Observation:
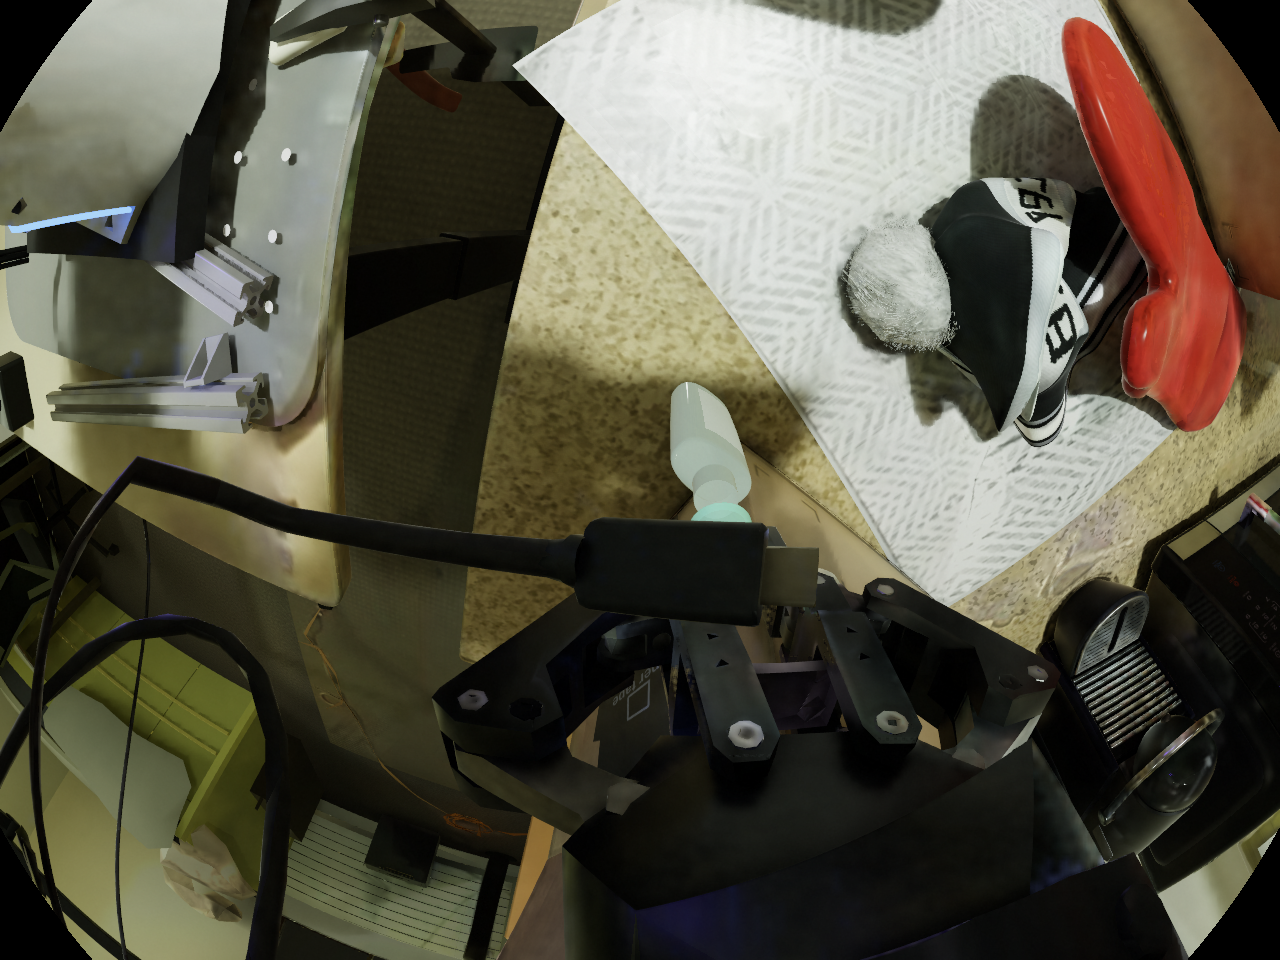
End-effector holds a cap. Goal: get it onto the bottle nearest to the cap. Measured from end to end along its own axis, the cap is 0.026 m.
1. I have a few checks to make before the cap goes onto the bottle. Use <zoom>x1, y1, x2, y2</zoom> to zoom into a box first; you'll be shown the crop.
<zoom>670, 460, 780, 570</zoom>
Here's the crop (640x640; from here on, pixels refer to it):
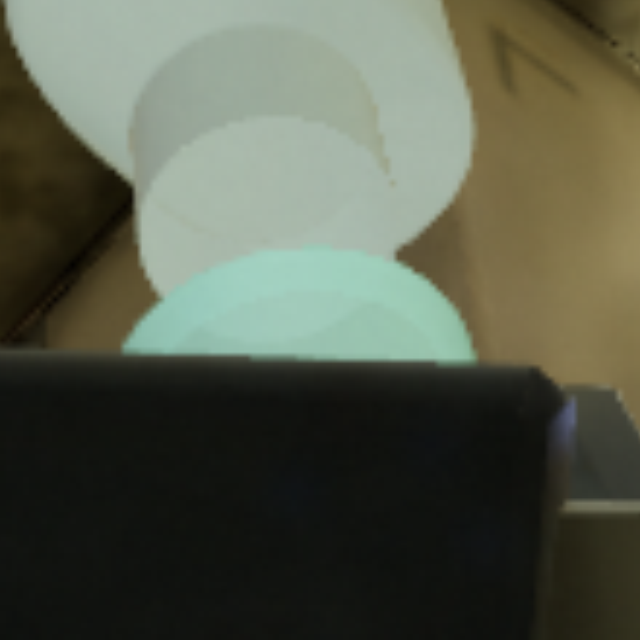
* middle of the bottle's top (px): x=269, y=231
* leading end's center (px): x=293, y=383
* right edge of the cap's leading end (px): x=473, y=353
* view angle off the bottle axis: 31.4 degrees
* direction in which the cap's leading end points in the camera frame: [0.01, -0.61, 0.80]
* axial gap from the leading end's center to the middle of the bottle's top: 17.8 mm
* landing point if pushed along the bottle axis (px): x=270, y=234

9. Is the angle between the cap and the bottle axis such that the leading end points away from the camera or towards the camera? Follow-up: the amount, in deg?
towards, 9.0 degrees

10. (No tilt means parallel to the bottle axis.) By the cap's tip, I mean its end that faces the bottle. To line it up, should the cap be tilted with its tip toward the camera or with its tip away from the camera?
Tilt it 9.0° with its tip away from the camera.
